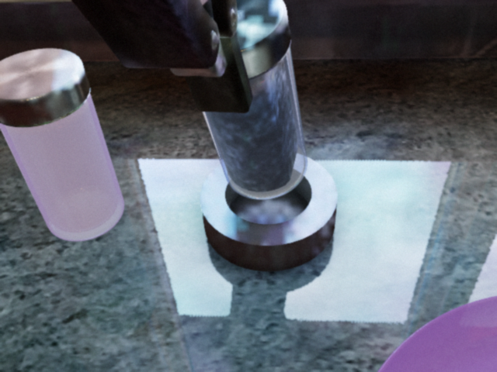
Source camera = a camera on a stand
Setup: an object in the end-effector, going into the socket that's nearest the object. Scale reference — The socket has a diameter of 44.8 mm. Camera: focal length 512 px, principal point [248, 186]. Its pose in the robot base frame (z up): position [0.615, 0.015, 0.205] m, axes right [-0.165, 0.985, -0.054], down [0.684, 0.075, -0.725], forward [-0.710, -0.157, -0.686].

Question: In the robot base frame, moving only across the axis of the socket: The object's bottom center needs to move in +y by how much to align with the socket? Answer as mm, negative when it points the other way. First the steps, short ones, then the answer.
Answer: Move right ≈ 0.3 mm, along [-0.17, 0.99, 0.00]
Move away from the camera ≈ -9.2 mm, along [-0.99, -0.17, 0.00]
y: 0.3 × 0.99 + -9.2 × -0.17 = 1.9 mm
=> 1.9
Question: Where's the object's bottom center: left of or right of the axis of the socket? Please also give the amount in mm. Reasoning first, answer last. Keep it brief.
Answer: Bottom at [266, 168], socket at [268, 192]
Gap along the axis ≈ 7.8 mm
Pushed straight in, it lands at [267, 180]
Its miss has a component of 0.6 px left
Scale that way ≈ 1.91 px/mm
Offset = 0.6 / 1.91 = 0.3 mm
=> Left, 0.3 mm
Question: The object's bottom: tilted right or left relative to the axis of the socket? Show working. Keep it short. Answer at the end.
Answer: Bottom at [266, 168]
30 mm back along its center line: [256, 129]
If it were straight, that would be at [264, 122]
The difference has a component of 8.4 px left
At about 2.1 px/mm, that's 8.4 / 2.1 = 4.0 mm
Its rear end leans asin(4.0 / 30) = 8° that way, so its bottom points right
=> Right
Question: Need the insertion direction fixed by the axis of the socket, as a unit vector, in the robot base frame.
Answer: [0.00, 0.00, -1.00]
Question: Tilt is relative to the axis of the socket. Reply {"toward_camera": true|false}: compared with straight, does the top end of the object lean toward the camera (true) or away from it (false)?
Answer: {"toward_camera": true}
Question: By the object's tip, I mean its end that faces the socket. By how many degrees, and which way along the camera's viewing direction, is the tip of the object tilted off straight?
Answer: 9° away from the camera
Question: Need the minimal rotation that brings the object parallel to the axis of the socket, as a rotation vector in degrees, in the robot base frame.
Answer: [-6, -10, 0]
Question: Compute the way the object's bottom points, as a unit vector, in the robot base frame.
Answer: [-0.17, 0.11, -0.98]
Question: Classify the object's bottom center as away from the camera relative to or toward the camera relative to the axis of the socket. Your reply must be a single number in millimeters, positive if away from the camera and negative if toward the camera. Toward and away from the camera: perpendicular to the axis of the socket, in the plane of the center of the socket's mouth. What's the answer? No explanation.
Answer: 9.2
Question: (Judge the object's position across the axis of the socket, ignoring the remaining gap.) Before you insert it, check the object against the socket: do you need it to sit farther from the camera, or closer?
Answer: Closer
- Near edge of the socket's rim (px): [269, 224]
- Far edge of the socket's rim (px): [267, 163]
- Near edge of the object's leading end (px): [268, 201]
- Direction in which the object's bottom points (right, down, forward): [0.19, 0.60, 0.78]
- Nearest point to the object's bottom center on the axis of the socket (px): [267, 181]
